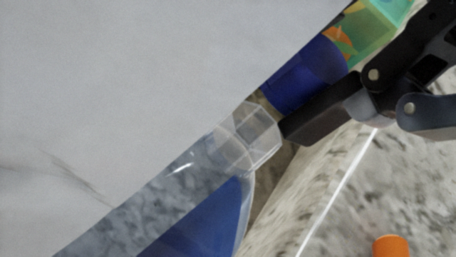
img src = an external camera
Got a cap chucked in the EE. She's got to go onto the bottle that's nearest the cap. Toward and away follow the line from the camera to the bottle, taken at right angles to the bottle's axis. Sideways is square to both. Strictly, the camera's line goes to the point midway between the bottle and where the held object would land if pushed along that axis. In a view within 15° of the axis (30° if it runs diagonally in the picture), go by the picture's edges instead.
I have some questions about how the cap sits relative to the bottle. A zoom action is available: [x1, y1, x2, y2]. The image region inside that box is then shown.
[180, 10, 340, 170]
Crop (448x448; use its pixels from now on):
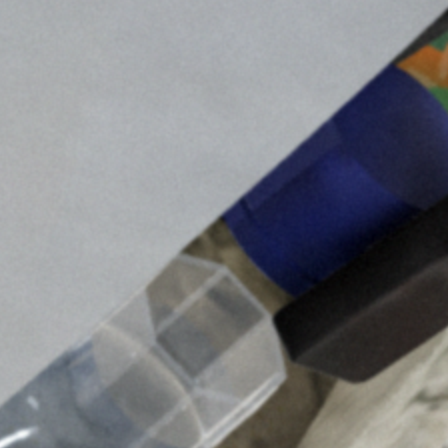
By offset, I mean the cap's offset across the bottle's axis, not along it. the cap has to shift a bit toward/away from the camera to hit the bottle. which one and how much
away, 4.0 mm
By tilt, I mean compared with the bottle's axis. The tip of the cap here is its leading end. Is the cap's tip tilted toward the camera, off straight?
Yes.
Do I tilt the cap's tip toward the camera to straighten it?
No.
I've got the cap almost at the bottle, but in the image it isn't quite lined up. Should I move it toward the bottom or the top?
bottom
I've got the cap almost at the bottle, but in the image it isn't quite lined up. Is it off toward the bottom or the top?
top
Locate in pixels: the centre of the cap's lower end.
(297, 221)
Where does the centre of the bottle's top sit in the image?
(212, 329)
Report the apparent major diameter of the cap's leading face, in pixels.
234
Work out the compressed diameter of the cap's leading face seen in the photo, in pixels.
131
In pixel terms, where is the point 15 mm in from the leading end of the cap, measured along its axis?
(368, 159)
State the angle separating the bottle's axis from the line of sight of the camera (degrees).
52
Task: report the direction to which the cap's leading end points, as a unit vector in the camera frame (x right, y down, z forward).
[-0.61, 0.53, 0.59]
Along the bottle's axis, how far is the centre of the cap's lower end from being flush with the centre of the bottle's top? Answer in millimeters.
26.5 mm
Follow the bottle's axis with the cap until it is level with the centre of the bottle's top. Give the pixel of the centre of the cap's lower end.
(183, 323)
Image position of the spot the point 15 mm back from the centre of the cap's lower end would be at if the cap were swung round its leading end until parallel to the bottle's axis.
(365, 160)
